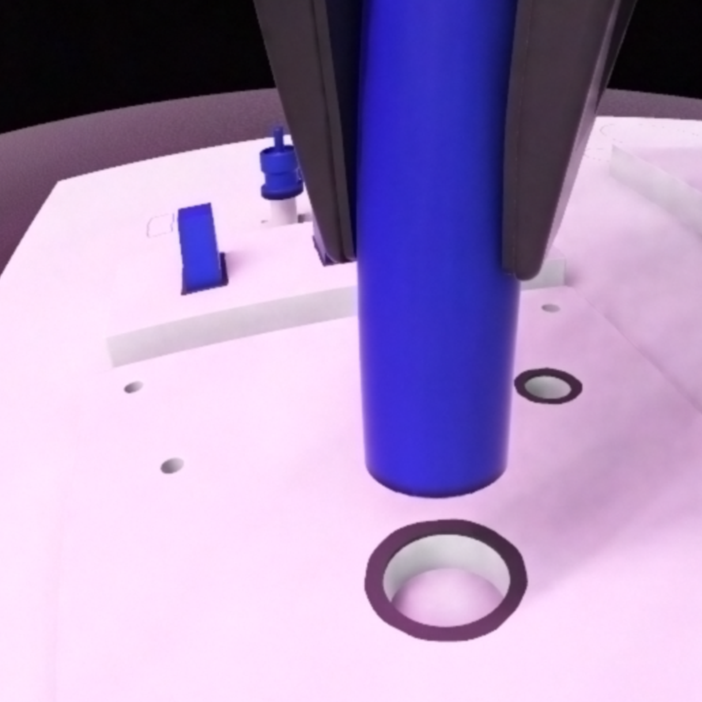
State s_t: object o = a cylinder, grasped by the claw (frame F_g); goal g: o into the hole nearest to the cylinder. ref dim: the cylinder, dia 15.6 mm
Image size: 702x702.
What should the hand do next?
Tilt the cylinder's back end 7° toward the viewer, pivoting on its lower end. Shift the cylinder 1 mm to the right and 4 mm away from the viewer. Then push it straight in.
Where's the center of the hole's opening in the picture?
(446,576)
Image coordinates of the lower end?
(436,460)
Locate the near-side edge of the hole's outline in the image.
(448,627)
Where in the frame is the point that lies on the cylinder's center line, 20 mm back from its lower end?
(439,282)
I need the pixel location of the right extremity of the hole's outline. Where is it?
(510,573)
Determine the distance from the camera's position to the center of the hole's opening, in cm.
9.6 cm
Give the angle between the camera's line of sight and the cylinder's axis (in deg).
58
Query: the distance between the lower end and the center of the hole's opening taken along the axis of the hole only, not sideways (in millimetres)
23
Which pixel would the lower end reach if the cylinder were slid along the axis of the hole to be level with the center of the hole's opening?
(441,596)
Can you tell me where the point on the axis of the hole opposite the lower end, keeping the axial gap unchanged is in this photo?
(442,440)
